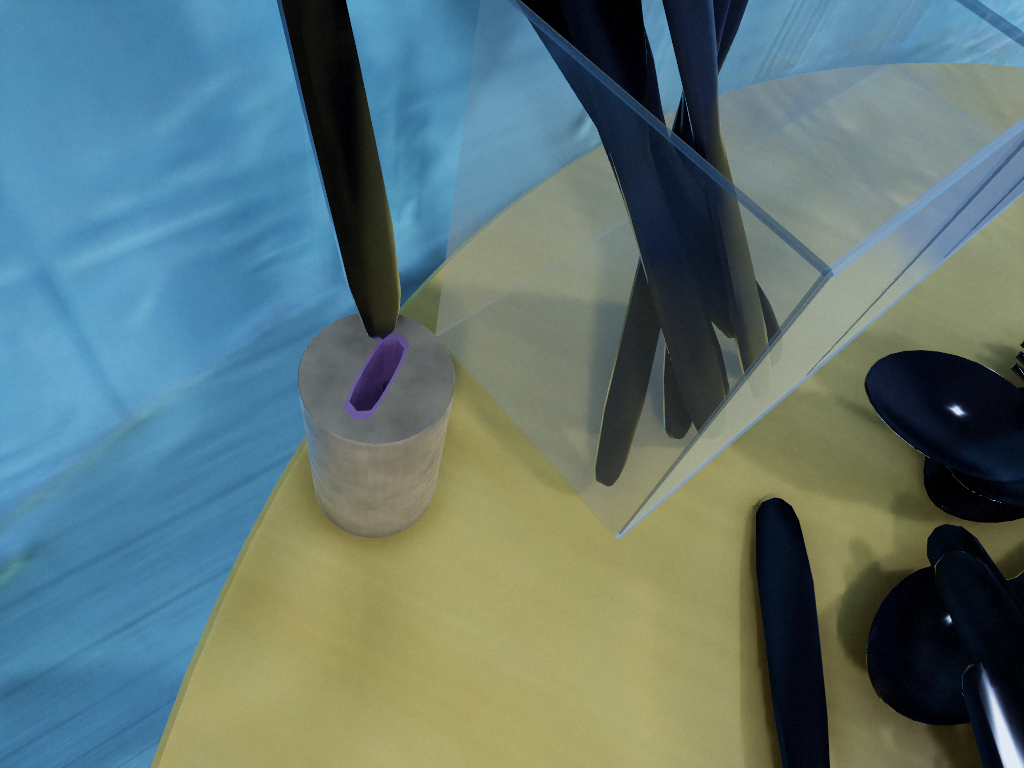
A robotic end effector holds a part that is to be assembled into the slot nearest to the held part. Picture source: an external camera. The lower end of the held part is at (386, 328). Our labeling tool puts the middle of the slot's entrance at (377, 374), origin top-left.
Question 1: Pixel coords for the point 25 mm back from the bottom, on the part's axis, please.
(365, 226)

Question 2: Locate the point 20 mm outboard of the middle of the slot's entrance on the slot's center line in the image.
(378, 310)

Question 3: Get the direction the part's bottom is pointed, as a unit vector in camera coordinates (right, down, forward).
[-0.01, 0.54, 0.84]

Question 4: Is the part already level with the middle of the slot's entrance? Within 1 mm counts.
No

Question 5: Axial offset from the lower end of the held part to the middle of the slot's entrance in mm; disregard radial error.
7.7 mm

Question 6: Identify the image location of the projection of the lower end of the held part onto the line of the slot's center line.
(377, 351)

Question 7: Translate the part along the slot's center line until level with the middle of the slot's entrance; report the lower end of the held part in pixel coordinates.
(385, 351)

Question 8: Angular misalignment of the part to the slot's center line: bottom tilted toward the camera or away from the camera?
Toward

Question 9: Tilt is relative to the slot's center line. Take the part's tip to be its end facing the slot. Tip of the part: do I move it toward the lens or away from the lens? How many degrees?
Away from the lens, 3°

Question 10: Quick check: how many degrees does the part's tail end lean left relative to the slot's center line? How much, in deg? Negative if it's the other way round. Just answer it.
8

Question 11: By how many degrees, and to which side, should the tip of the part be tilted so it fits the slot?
8° to the left

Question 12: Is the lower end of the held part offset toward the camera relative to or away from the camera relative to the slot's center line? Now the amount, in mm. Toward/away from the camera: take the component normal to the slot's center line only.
4.9 mm away

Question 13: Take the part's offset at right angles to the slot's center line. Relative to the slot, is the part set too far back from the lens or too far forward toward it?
Too far back from the lens, 4.9 mm.
